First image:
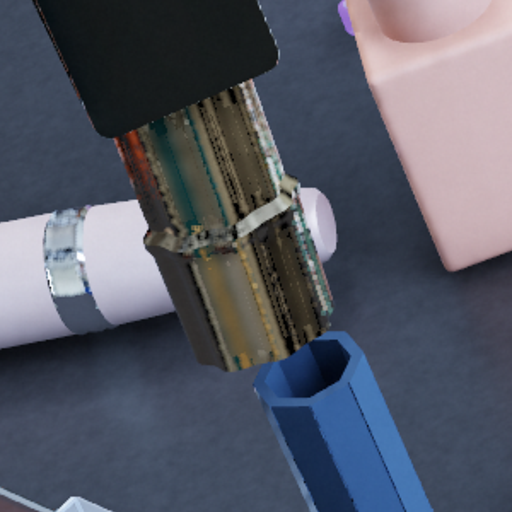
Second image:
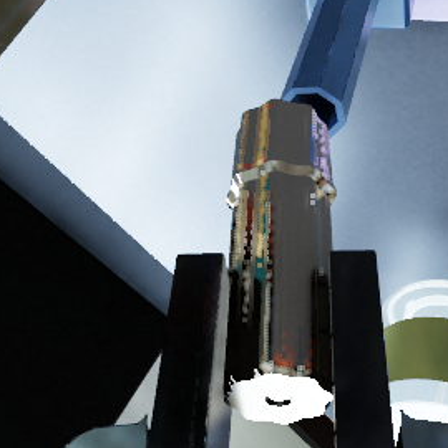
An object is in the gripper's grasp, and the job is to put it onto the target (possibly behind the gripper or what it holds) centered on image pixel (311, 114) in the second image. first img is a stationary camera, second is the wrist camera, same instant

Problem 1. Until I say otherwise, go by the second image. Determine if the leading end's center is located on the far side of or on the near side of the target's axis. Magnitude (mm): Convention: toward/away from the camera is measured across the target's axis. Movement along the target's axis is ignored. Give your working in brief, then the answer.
The second image: leading end at (281, 133), target at (311, 114)
The first image: leading end at (265, 332), target at (307, 369)
Let g be the gap along the axis, d the offset away from the second image's camera, and s the offset to the right in the second image
s ≈ -4.1 mm
In the second image it looks 5.0 mm out along the axis: 0.64 g + 0.77 d + 0.02 s = 5.0
In the first image it looks 5.7 mm out along the axis: 0.8 g - 0.17 d + 0.58 s = 5.7
Solving: g = 9.8 mm, d = -1.5 mm
=> near side, 1.5 mm
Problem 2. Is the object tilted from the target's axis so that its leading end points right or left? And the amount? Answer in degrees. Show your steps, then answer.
Leading end at (281, 133)
50 mm back along its center line: (279, 379)
If it were straight, that would be at (201, 361)
The difference has a component of 79.6 px right
At about 7.17 px/mm, that's 79.6 / 7.17 = 11.1 mm
Its back end leans asin(11.1 / 50) = 13° that way, so its leading end points left
=> left, 13°
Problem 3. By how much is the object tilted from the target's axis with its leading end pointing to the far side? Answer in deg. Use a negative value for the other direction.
0
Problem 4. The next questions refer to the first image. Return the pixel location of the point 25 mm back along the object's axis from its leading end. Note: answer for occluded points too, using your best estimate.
(194, 139)
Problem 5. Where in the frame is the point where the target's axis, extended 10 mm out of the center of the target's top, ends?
(279, 304)
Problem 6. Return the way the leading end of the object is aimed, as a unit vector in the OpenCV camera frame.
[0.30, 0.85, 0.42]
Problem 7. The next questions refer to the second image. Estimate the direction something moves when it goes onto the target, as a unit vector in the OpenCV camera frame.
[0.22, -0.71, 0.67]
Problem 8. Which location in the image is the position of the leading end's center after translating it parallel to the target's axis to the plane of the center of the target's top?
(293, 101)
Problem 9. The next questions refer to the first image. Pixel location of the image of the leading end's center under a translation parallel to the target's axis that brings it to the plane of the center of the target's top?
(294, 395)
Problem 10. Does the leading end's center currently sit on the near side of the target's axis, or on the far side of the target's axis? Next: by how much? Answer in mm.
near side, 3.5 mm
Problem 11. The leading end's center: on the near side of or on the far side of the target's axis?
near side
